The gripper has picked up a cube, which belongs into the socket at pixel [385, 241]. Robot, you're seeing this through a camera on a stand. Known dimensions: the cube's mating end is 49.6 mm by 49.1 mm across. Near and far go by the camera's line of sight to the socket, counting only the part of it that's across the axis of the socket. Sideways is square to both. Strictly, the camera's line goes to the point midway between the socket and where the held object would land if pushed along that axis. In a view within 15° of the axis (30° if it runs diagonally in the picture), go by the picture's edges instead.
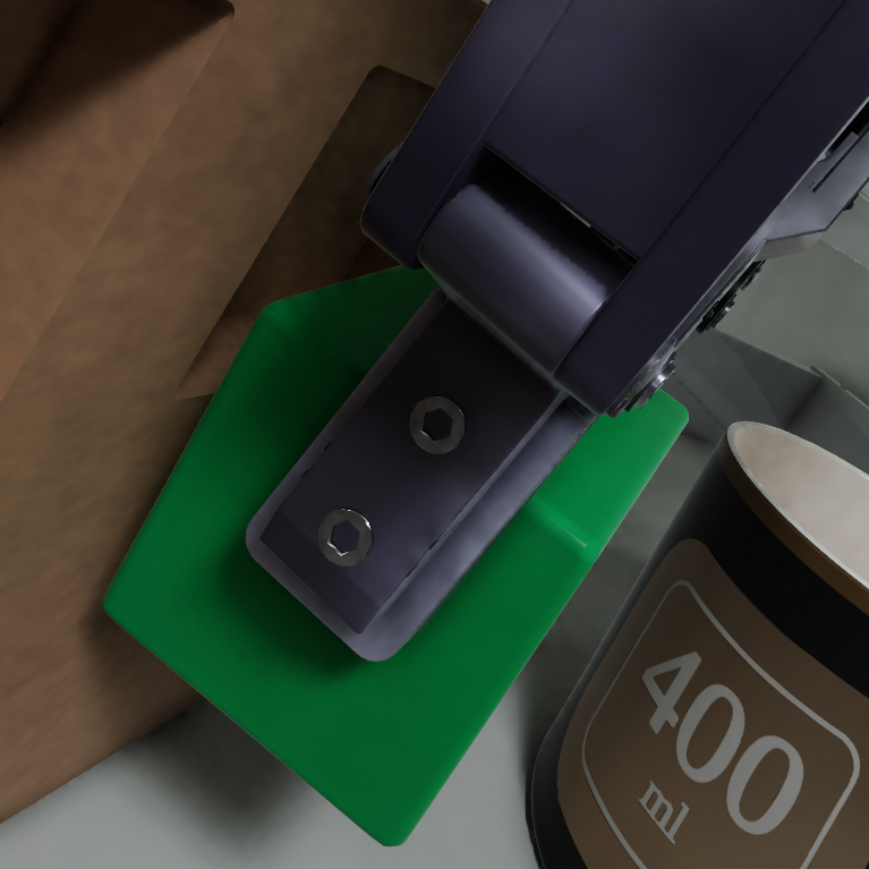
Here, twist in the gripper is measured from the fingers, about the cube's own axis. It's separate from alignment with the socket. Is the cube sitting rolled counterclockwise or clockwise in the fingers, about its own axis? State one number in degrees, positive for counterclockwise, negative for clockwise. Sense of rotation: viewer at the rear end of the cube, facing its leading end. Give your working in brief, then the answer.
Across its leading end, its midline runs from (232, 523) to (381, 265)
Square in the fingers, that would run from (218, 531) to (392, 263)
So it's rolled about 7° counterclockwise
Answer: 7
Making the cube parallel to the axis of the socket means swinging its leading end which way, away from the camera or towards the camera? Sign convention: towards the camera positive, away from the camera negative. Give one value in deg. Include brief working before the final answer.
Leading end at (304, 398)
30 mm back along its center line: (460, 517)
If it were straight, that would be at (455, 517)
The difference has a component of 5.8 px away from the camera
At about 1.82 px/mm, that's 5.8 / 1.82 = 3.2 mm
Its rear end leans asin(3.2 / 30) = 6° that way, so its leading end points towards the camera
Answer: -6
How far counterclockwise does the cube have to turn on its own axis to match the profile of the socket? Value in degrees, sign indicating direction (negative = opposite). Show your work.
Across its leading end, its midline runs from (232, 523) to (381, 265)
Matched to the socket, that would run from (215, 532) to (395, 263)
So it's rolled about 9° counterclockwise
Answer: -9
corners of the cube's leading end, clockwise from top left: (260, 298), (463, 243), (332, 462), (87, 611)
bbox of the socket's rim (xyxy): [166, 62, 535, 402]
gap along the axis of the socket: 4.2 mm
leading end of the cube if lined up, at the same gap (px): (405, 255)
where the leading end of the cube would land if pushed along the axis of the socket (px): (284, 382)
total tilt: 6°
